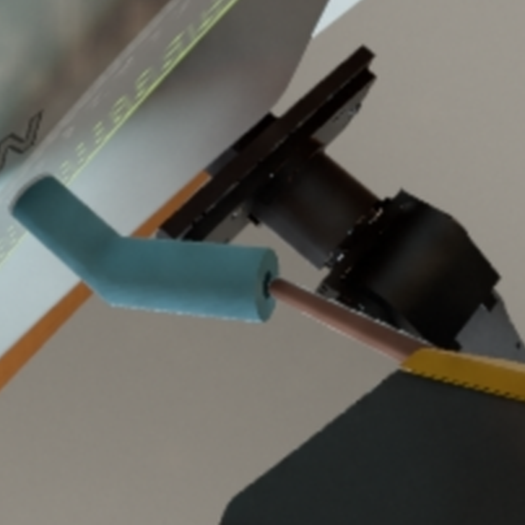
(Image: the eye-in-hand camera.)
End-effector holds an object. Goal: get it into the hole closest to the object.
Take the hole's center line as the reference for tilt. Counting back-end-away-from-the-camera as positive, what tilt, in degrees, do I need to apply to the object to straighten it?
17 degrees
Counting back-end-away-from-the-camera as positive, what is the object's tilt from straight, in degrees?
-17 degrees
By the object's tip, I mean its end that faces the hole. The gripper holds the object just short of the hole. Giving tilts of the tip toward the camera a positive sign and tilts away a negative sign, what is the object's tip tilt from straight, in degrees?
-17°
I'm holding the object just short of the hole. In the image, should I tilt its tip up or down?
Down
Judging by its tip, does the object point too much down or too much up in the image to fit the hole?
up
